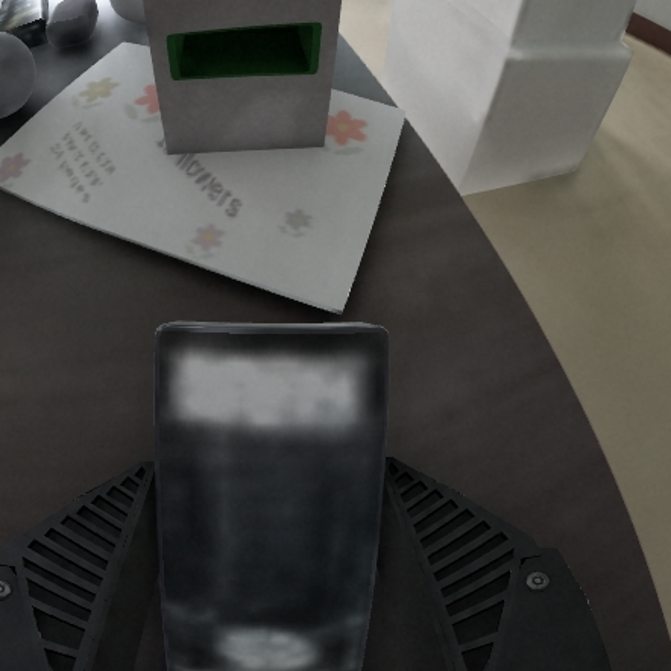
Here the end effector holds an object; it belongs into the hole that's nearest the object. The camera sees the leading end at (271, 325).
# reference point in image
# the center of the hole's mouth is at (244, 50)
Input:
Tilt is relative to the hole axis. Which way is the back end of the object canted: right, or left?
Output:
It's canted left.
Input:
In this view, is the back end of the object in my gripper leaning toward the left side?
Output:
Yes
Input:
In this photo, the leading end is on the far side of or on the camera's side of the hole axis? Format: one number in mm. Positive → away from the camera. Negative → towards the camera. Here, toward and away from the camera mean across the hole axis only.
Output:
0
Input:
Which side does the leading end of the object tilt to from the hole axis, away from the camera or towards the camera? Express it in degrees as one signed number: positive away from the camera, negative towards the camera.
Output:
-29
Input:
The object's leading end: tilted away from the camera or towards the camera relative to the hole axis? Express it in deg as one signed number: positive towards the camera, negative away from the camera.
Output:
29
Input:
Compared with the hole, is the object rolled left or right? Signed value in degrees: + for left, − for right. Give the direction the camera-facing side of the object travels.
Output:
1
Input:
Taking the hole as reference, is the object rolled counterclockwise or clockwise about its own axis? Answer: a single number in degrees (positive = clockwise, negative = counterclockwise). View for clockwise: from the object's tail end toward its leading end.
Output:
-1
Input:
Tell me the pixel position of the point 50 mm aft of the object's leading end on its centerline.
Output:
(267, 514)
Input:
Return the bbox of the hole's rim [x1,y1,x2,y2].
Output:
[175, 25, 313, 76]
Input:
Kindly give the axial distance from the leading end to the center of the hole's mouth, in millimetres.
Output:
125 mm
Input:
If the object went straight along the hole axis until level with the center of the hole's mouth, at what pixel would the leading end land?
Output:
(243, 51)
